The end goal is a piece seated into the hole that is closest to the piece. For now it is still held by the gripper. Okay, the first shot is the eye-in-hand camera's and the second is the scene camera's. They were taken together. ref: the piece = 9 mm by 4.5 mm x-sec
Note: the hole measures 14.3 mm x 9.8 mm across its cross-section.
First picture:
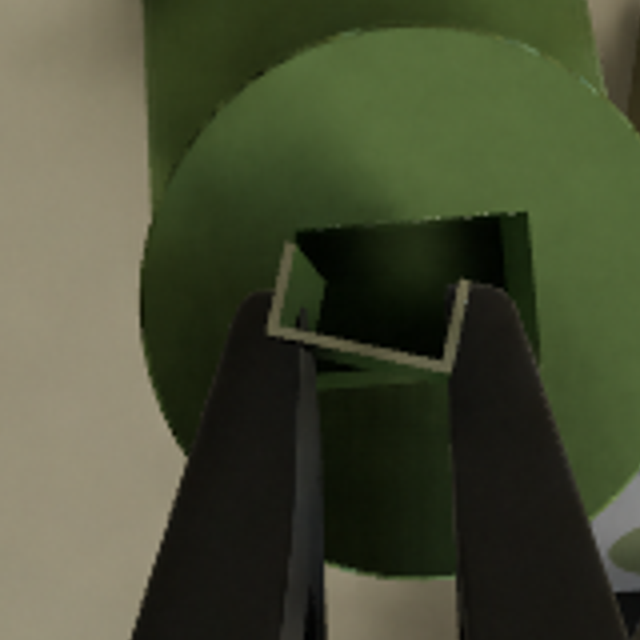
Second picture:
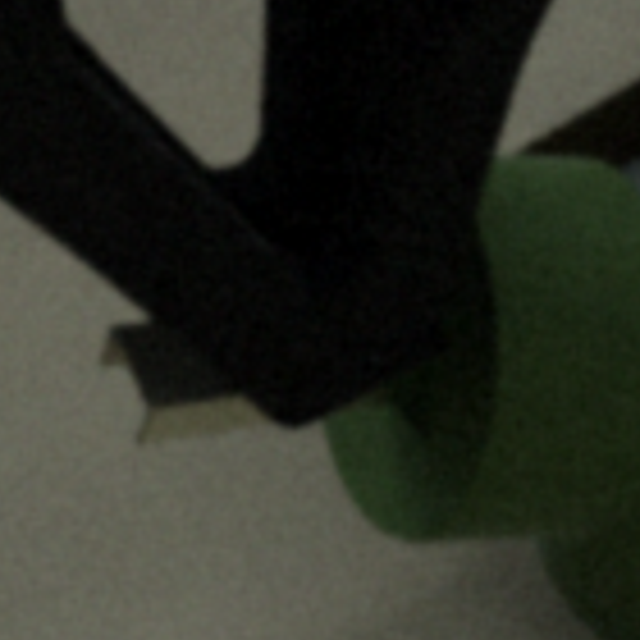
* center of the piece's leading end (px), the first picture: x=383, y=333
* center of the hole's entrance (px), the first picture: x=418, y=300
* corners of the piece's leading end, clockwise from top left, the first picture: x=317, y=280, x=465, y=312, x=450, y=386, x=301, y=354
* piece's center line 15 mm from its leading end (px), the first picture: x=374, y=319
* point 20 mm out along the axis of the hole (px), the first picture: x=447, y=311
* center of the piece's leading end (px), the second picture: x=391, y=346
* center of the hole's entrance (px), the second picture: x=401, y=348
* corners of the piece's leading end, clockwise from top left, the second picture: x=377, y=290, x=420, y=368, x=405, y=402, x=362, y=325
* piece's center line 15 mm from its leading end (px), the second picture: x=235, y=369
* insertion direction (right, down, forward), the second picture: [0.84, -0.05, 0.53]
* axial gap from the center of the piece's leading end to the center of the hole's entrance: 2.6 mm
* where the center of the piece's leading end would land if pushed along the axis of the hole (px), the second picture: x=418, y=346
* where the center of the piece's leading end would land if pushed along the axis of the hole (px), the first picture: x=380, y=331

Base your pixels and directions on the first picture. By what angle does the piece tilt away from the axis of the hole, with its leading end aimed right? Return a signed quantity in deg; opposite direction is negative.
5

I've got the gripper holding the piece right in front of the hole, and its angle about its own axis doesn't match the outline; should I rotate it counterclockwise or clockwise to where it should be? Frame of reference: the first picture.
Rotate it 17° counterclockwise.

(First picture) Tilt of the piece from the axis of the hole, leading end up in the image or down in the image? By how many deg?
down, 5°

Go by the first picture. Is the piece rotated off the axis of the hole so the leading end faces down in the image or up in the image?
down

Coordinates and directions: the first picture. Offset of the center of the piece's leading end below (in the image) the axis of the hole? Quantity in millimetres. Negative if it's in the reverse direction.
1.9

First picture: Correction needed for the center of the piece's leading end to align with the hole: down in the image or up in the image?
up

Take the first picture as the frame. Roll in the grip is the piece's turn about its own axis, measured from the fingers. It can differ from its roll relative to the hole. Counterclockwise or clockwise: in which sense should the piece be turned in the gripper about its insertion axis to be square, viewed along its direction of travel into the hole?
Counterclockwise

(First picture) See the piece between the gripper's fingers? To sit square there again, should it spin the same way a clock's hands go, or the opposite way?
It should spin the opposite way to a clock's hands, by 14°.

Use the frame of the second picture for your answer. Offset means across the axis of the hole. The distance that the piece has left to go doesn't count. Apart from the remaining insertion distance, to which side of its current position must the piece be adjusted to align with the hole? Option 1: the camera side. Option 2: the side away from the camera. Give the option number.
2

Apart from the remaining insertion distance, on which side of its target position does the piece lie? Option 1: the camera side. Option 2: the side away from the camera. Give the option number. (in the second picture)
1
